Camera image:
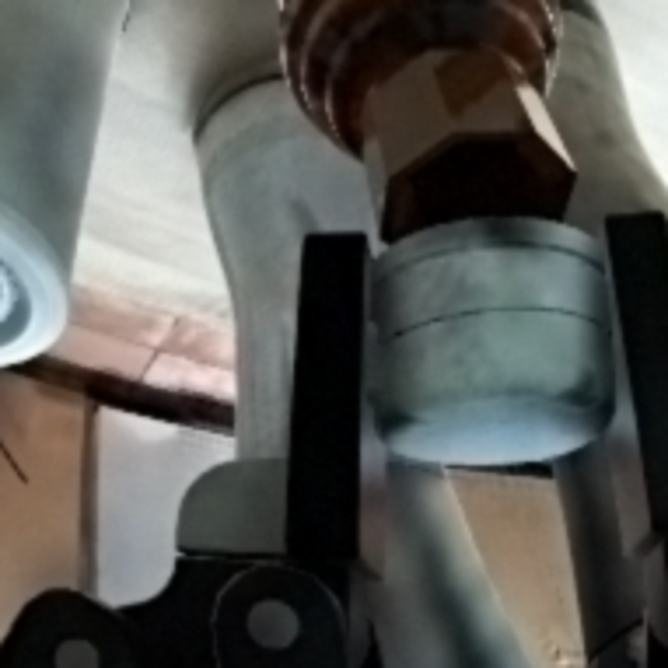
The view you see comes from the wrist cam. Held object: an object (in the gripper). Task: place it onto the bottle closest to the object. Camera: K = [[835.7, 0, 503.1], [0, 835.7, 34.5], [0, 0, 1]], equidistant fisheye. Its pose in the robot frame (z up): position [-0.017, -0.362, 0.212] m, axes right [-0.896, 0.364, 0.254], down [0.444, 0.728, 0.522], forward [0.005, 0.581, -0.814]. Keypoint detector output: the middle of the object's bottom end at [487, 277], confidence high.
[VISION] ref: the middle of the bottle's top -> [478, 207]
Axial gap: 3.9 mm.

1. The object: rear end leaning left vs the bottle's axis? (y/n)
Yes
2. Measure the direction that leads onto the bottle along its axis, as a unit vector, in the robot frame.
[0.00, 0.00, -1.00]
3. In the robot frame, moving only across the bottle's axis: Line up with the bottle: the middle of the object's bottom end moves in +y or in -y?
-y
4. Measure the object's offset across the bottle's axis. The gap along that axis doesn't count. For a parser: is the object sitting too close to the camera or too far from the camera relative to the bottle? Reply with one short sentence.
It is too far from the camera.
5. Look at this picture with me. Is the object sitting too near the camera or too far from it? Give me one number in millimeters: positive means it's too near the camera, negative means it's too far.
-8.1 mm
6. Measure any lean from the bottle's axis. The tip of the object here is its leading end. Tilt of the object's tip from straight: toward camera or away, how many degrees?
Toward, 11.3°
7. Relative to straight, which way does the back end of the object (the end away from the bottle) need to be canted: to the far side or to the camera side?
Camera side
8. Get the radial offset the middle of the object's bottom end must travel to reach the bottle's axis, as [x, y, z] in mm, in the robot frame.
[-3.1, -7.7, 0.0]
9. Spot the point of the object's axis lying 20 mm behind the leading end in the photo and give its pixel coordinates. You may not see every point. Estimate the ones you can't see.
[497, 434]
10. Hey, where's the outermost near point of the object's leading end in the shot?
[459, 216]
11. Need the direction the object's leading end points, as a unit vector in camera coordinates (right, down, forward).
[-0.06, -0.72, 0.69]
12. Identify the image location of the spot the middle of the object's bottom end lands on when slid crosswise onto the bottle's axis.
[486, 230]
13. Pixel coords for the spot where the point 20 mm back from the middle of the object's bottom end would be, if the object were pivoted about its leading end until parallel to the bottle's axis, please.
[533, 412]
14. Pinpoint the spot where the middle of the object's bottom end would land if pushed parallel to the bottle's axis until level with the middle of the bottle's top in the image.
[480, 254]
